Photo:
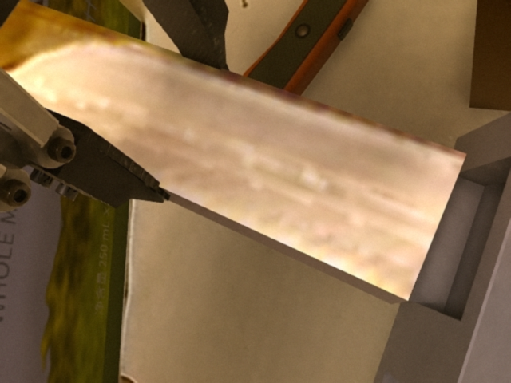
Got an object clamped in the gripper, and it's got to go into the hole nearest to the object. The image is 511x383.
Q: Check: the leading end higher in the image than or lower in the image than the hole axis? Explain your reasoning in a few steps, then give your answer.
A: Leading end at (425, 235), hole at (456, 236)
Gap along the axis ≈ 9.4 mm
Pushed straight in, it lands at (453, 246)
Its miss has a component of 10.4 px down in the image
Scale that way ≈ 3.13 px/mm
Offset = 10.4 / 3.13 = 3.3 mm
=> Lower

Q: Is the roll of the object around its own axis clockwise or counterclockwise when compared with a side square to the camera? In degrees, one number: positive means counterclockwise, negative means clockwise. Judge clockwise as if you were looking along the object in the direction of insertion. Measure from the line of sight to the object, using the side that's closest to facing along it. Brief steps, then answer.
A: Across its leading end, its midline runs from (398, 302) to (451, 173)
Square to the camera, that would run from (396, 301) to (454, 169)
So it's rolled about 14° counterclockwise
=> +14

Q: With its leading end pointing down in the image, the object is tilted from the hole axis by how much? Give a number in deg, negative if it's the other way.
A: +1

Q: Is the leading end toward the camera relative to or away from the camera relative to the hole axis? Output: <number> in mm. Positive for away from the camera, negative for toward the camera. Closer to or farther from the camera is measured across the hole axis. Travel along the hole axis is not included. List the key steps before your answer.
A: Leading end at (425, 235), hole at (456, 236)
Gap along the axis ≈ 9.4 mm
Pushed straight in, it lands at (453, 246)
Its miss has a component of 1.7 px toward the camera
Scale that way ≈ 1.38 px/mm
Offset = 1.7 / 1.38 = 1.2 mm
=> -1.2

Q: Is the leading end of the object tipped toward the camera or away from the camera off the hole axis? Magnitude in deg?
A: Toward, 14°

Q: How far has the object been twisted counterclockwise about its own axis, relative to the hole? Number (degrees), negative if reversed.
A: +6

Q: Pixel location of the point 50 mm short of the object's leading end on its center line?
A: (284, 177)

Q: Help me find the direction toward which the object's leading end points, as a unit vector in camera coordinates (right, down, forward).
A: [0.88, 0.38, -0.27]

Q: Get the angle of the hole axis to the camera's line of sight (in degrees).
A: 67°

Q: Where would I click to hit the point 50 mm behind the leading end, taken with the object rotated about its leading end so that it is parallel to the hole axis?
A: (279, 180)
